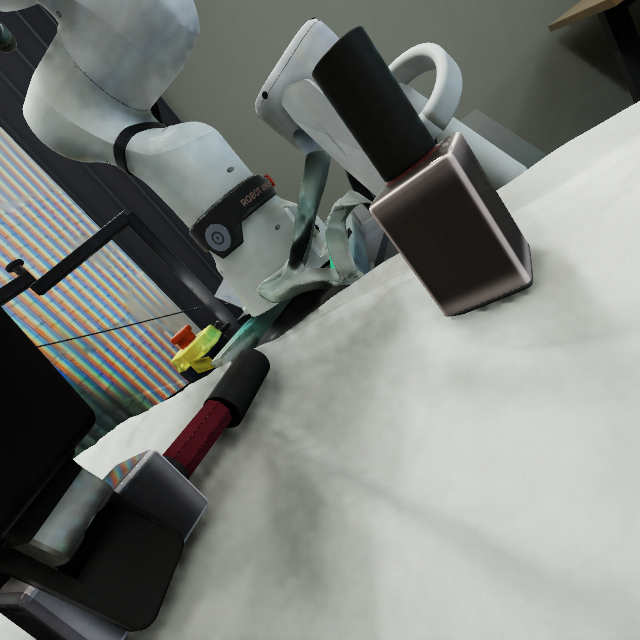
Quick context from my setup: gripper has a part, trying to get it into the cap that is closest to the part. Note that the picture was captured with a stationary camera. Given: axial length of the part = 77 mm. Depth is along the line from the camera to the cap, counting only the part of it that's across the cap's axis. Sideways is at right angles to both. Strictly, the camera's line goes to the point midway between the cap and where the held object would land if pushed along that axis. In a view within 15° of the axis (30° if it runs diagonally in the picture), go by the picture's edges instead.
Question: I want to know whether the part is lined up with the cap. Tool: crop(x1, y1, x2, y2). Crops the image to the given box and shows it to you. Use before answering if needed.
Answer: crop(100, 340, 280, 520)
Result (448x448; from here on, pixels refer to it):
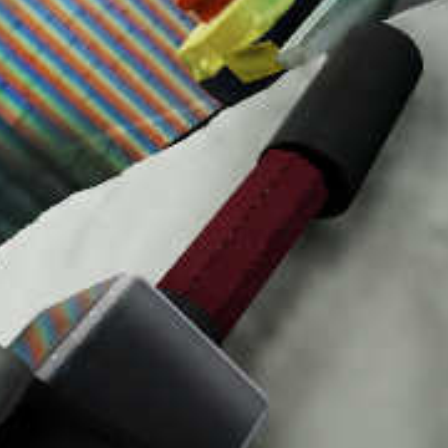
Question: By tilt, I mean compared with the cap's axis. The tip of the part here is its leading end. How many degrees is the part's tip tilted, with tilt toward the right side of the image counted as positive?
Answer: 5°
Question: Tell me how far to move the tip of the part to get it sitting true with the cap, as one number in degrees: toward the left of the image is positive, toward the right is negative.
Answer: 5°
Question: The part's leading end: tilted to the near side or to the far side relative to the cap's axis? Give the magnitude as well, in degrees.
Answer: Near side, 4 degrees
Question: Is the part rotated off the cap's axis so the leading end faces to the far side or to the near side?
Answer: Near side
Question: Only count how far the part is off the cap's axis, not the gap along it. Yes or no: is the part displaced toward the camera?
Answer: Yes
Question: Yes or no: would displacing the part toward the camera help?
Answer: No
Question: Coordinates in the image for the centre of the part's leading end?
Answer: x=293, y=178
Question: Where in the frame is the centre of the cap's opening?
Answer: x=304, y=182
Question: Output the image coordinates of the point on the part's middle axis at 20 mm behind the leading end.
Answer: x=218, y=275
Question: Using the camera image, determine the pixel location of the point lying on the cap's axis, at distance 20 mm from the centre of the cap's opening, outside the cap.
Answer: x=243, y=278
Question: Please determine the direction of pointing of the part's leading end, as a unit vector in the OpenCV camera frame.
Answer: [0.33, -0.50, 0.80]
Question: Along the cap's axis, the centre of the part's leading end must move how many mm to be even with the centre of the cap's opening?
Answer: 1.5 mm
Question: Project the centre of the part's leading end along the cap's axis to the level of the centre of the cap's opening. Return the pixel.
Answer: x=297, y=172
